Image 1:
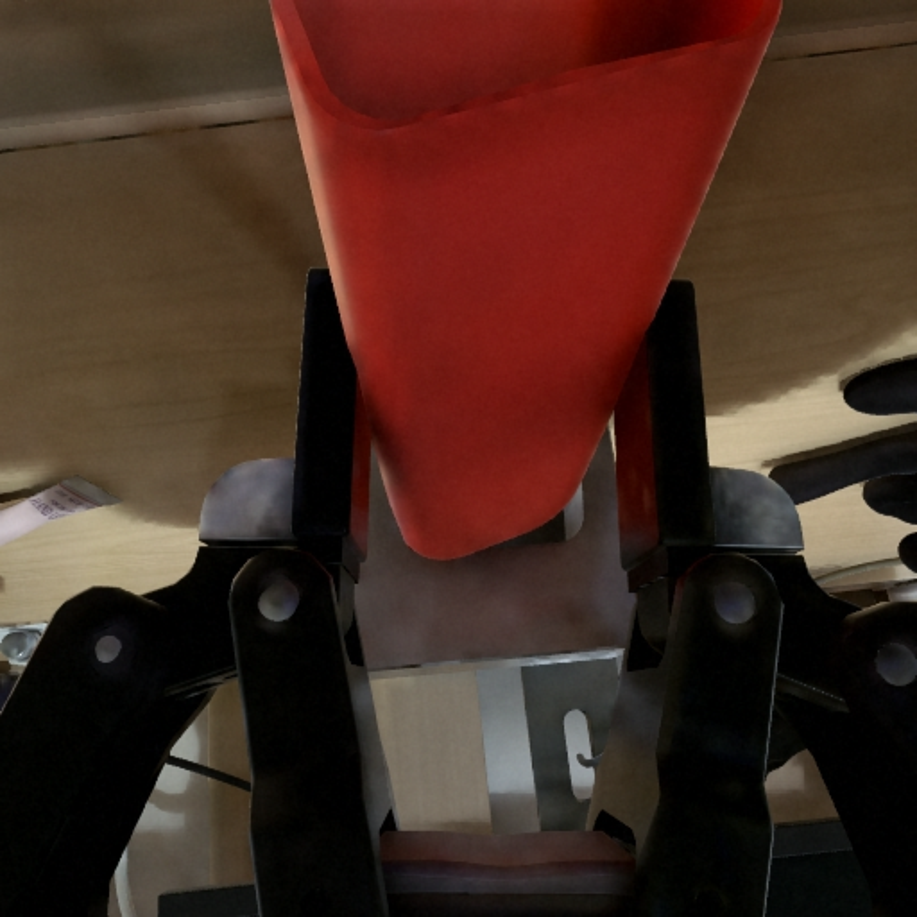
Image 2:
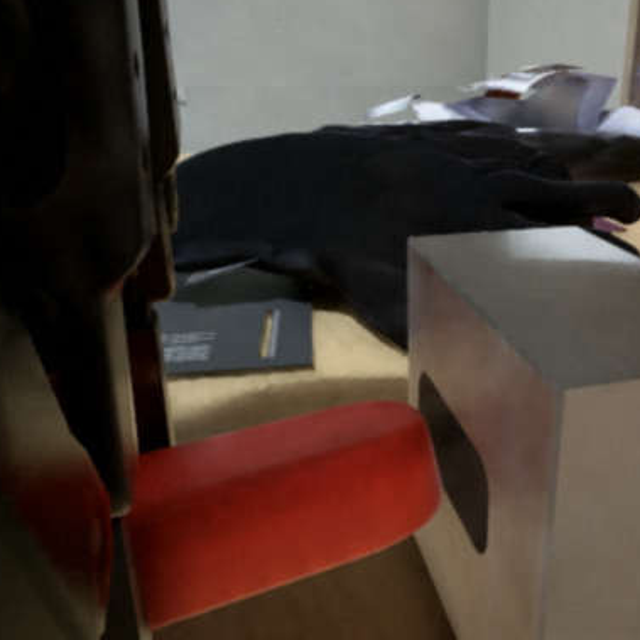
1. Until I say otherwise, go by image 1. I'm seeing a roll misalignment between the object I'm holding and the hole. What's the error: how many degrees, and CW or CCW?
17° CCW

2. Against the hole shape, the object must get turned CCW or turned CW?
CW

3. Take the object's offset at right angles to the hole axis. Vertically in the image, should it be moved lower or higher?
Higher

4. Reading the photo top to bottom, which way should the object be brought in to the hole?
Toward the top

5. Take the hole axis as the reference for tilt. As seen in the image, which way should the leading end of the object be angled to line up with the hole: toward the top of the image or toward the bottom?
top

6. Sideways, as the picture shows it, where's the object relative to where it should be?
Too far left

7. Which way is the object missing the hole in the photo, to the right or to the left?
It's missing it to the left.

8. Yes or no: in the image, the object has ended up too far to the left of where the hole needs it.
Yes

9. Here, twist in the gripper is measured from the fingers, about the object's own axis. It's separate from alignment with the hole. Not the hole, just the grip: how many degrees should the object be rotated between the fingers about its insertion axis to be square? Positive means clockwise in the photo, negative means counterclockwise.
22°

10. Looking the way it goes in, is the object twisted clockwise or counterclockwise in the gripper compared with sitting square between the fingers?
It's twisted counterclockwise in the gripper.
